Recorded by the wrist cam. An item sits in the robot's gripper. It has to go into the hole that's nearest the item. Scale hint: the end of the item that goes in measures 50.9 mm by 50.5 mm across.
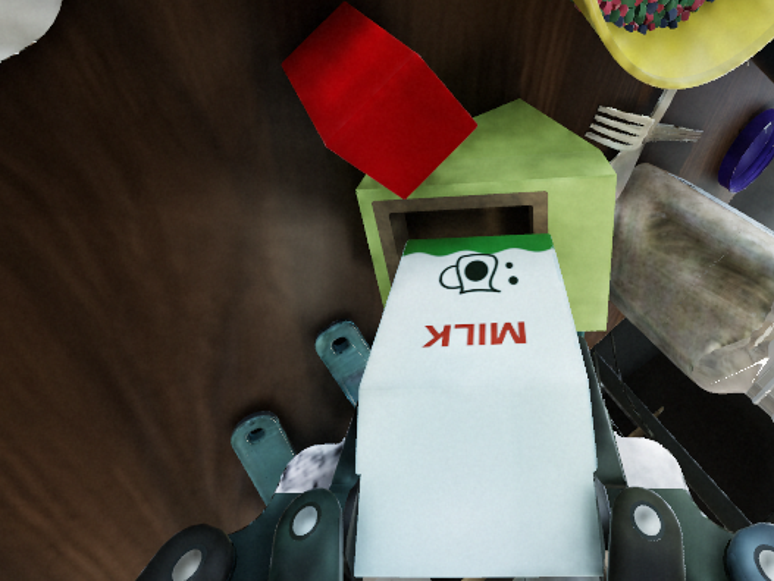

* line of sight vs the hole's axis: 40°
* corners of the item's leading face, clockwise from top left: (406, 238), (550, 231), (550, 336), (426, 340)
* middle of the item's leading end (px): (483, 290)
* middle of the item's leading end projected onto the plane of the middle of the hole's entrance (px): (483, 272)
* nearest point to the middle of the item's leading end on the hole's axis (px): (465, 285)
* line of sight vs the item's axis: 44°

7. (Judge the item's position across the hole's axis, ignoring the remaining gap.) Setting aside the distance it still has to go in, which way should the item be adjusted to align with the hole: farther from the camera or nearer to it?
Nearer

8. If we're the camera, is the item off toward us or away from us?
away from us

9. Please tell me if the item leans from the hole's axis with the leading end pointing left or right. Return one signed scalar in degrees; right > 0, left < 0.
0

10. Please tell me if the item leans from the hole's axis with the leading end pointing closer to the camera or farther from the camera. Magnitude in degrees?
1° closer

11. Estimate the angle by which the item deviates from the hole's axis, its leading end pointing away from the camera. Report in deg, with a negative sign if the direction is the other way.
-1

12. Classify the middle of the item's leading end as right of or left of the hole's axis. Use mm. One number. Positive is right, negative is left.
7

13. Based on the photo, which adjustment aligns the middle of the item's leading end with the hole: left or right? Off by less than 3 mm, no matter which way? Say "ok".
left
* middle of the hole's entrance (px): (466, 267)
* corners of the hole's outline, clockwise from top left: (388, 213), (532, 204), (536, 316), (410, 320)
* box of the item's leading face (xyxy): [406, 231, 550, 340]
